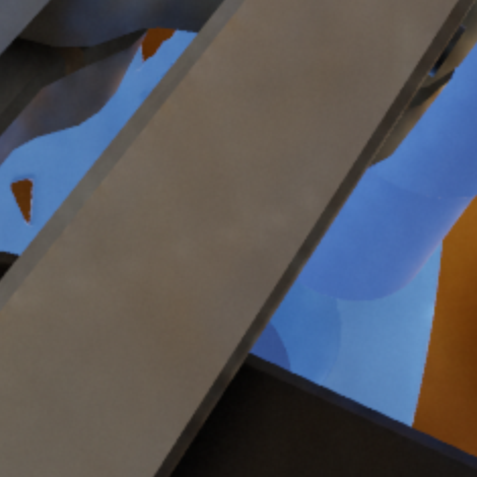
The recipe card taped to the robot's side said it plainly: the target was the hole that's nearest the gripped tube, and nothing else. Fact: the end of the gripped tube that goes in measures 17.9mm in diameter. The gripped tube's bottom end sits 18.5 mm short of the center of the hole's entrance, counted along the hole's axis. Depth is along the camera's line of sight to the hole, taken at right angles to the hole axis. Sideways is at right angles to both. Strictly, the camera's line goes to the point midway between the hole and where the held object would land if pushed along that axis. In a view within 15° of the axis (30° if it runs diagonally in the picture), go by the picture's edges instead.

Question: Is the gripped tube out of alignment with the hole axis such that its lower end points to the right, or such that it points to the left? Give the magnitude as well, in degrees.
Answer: 4° right

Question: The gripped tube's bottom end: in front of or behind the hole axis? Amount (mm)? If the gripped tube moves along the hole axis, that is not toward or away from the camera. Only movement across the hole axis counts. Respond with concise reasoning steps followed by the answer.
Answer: Lower end at x=336, y=217, hole at x=253, y=313
Gap along the axis ≈ 18.5 mm
Pushed straight in, it lands at x=258, y=312
Its miss has a component of 4.1 px away from the viewer
Scale that way ≈ 8.79 px/mm
Offset = 4.1 / 8.79 = 0.5 mm
=> 0.5 mm behind

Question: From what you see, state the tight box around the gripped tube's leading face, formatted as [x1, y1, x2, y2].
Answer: [245, 134, 425, 307]

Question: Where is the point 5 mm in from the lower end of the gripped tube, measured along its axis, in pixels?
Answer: x=356, y=187

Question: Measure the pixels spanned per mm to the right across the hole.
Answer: 10.3

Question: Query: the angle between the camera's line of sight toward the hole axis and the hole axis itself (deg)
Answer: 35

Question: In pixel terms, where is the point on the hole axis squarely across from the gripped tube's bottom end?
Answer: x=331, y=218
